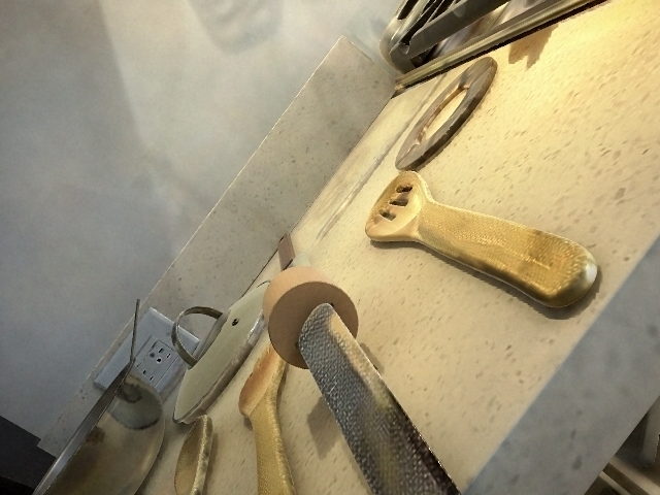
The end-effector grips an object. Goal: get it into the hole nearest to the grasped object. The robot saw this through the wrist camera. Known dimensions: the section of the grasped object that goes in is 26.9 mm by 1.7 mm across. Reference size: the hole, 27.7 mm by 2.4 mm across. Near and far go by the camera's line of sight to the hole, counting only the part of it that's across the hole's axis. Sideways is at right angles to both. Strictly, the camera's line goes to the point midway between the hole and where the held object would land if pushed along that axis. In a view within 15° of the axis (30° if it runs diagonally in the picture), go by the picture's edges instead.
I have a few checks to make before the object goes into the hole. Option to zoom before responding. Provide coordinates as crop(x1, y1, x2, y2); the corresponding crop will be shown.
crop(220, 260, 440, 480)
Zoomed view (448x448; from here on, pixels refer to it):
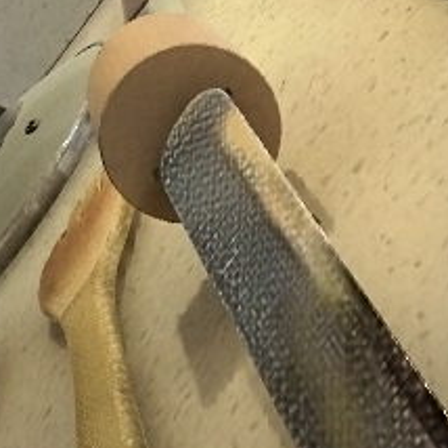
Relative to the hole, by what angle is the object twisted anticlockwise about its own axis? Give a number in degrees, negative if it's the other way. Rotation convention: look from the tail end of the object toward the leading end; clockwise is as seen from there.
13
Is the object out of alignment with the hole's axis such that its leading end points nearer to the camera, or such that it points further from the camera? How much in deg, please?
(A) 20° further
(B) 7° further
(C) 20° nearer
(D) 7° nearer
C
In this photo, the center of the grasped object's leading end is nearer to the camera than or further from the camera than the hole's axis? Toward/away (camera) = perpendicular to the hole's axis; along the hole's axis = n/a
nearer
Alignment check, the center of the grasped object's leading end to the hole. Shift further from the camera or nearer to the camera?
further
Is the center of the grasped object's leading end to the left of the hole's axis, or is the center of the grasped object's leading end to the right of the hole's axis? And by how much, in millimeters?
0 mm
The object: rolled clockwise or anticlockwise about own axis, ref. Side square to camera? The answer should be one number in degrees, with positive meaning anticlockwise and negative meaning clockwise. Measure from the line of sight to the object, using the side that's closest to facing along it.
29
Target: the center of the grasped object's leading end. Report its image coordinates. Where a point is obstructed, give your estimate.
(180, 118)
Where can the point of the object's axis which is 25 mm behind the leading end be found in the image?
(217, 176)
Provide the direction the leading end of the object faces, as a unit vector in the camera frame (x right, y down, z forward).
[-0.34, -0.39, 0.85]
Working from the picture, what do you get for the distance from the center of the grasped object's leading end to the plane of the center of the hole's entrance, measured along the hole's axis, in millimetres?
3
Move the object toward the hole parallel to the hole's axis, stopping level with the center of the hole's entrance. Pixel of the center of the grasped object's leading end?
(178, 115)
